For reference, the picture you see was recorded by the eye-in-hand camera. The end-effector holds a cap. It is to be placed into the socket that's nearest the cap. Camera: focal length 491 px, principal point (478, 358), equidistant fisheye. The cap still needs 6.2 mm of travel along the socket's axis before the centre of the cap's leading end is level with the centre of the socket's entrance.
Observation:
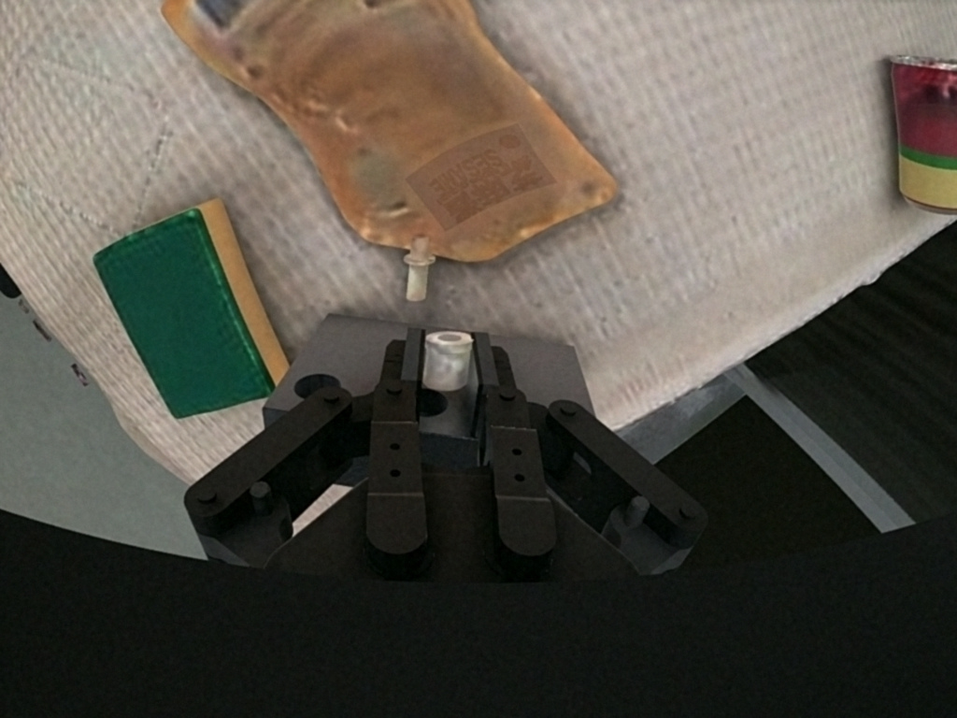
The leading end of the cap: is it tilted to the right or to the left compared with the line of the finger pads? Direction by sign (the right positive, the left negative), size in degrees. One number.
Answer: -2

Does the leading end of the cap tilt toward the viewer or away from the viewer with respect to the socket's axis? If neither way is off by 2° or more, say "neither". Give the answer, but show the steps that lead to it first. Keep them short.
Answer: If it were straight, the cap would be seen about 58° from end-on
It's seen about 70° from end-on
Its rear end leans 70 - 58 = 12° away from the viewer, so its leading end points toward the viewer
Final answer: toward

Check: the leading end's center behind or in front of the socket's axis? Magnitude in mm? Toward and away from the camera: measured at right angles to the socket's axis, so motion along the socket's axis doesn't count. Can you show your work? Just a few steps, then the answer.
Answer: Leading end at (443, 384), socket at (423, 401)
Gap along the axis ≈ 6.2 mm
Pushed straight in, it lands at (441, 398)
Its miss has a component of 5.1 px away from the viewer
Scale that way ≈ 1.48 px/mm
Offset = 5.1 / 1.48 = 3.4 mm
Final answer: 3.4 mm behind

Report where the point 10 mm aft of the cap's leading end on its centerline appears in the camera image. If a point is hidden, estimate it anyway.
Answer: (446, 359)

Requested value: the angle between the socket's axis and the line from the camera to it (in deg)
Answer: 56

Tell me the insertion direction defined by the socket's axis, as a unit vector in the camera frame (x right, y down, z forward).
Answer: [-0.14, 0.87, 0.48]

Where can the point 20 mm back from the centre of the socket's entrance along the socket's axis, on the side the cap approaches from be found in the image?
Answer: (428, 355)

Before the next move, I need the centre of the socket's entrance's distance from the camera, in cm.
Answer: 18.4 cm

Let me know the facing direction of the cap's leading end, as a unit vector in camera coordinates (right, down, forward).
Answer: [-0.13, 0.95, 0.29]

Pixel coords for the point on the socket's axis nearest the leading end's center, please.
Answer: (424, 387)

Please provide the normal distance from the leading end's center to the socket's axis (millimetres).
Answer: 7.6
